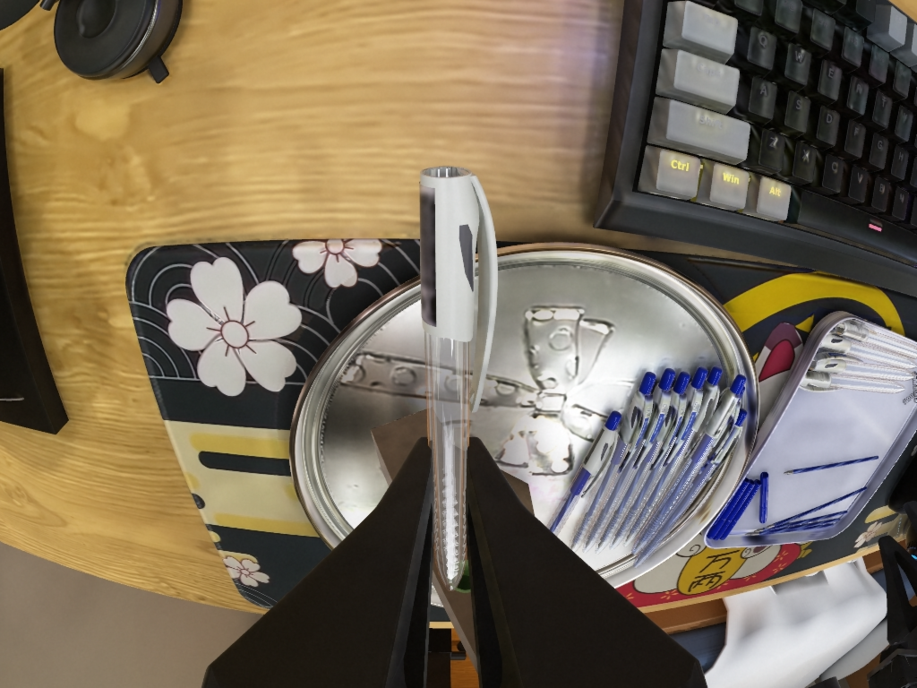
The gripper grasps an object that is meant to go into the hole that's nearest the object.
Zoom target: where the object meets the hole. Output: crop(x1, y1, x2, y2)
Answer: crop(390, 530, 500, 640)
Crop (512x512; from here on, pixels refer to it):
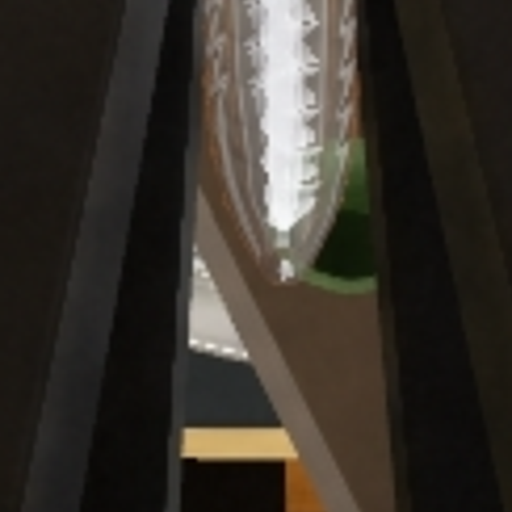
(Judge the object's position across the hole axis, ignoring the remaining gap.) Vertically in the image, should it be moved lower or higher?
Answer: Higher
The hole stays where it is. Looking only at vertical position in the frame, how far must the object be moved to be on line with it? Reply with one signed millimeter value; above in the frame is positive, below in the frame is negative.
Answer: +5.0 mm
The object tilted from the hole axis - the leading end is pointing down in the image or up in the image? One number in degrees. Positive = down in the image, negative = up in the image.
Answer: 12
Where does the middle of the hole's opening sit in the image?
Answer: (350, 214)
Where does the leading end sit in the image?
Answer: (284, 264)
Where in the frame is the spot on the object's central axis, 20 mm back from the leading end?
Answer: (282, 129)
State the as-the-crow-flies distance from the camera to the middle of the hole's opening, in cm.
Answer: 16.7 cm
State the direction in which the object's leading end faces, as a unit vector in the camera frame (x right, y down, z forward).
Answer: [-0.01, 0.83, 0.56]
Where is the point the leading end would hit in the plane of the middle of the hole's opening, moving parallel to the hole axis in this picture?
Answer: (285, 278)
